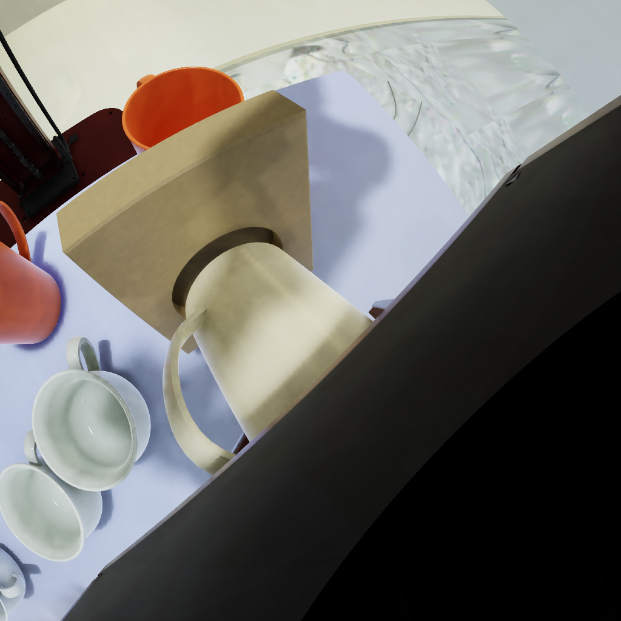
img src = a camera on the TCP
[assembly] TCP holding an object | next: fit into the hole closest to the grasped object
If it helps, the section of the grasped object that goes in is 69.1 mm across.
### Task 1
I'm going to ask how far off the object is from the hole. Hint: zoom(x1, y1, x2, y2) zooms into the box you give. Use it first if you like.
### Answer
zoom(30, 150, 300, 420)
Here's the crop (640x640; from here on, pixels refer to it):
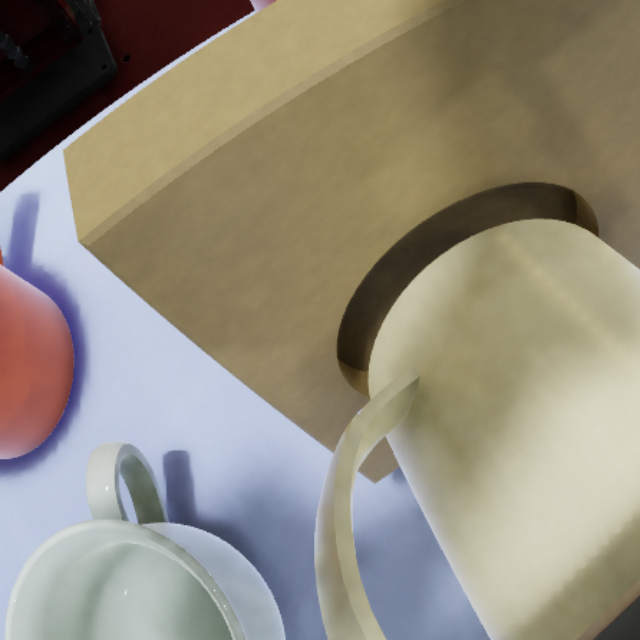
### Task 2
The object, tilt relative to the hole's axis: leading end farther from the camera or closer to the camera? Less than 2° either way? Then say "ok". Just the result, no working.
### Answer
Farther
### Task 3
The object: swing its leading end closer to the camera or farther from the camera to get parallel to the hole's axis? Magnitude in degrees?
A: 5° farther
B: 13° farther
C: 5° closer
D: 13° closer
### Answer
D
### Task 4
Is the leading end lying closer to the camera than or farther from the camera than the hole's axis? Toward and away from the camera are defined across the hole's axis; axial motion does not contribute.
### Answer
Farther
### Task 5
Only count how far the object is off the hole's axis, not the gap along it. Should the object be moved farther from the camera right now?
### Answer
No
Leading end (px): (501, 344)
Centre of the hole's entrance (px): (474, 302)
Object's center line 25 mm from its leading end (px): (555, 411)
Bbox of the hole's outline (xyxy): [336, 182, 598, 402]
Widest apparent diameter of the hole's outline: 299 px
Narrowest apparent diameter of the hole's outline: 164 px
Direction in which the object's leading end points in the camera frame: [-0.60, -0.61, 0.52]
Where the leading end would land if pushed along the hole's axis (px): (480, 315)
